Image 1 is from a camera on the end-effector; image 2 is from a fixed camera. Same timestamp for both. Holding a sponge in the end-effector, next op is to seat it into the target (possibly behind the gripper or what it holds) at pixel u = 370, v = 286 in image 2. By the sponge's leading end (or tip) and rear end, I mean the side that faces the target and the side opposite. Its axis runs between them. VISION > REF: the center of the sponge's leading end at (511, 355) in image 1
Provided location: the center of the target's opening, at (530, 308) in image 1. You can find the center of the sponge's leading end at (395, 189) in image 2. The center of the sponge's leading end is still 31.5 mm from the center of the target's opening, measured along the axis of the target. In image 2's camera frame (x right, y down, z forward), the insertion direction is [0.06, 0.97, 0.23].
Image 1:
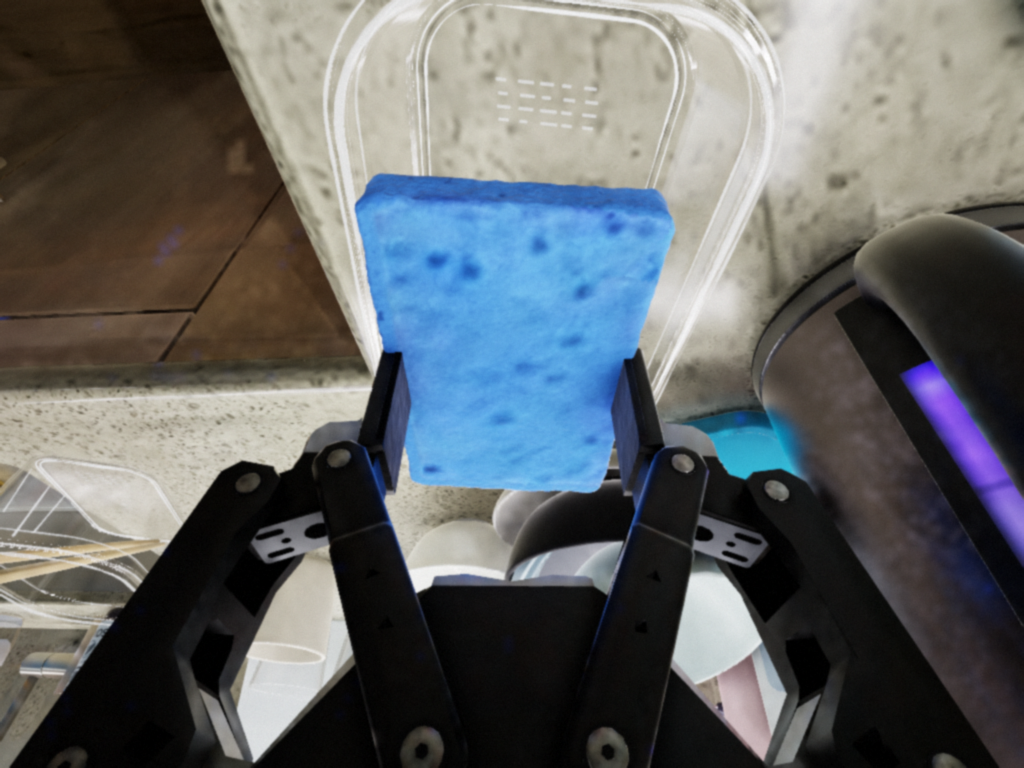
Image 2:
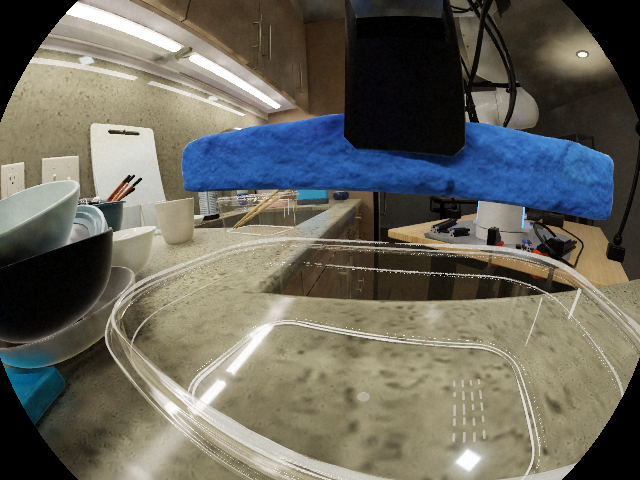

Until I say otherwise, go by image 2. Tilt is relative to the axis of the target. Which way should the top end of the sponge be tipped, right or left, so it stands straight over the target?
It should be tipped left.
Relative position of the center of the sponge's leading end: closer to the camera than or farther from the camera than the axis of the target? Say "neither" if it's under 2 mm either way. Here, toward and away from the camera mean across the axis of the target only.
farther
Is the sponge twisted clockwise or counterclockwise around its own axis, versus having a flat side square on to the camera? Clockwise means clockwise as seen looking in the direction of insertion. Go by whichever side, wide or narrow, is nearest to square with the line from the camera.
clockwise
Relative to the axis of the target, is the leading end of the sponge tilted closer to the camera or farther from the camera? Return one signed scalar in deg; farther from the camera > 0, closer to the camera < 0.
0
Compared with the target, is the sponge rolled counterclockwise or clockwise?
counterclockwise
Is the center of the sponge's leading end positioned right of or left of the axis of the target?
right
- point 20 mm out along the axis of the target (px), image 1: (529, 347)
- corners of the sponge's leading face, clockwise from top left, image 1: (366, 170), (671, 184), (597, 464), (418, 455)
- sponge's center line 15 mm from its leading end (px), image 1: (509, 389)
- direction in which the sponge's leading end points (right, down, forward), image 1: [0.04, -0.72, 0.70]
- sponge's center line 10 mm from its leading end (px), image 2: (395, 158)
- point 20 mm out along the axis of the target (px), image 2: (370, 227)
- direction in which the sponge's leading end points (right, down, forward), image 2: [-0.01, 0.97, 0.24]
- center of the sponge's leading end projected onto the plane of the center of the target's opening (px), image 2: (393, 280)
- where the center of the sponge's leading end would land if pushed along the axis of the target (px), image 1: (514, 291)
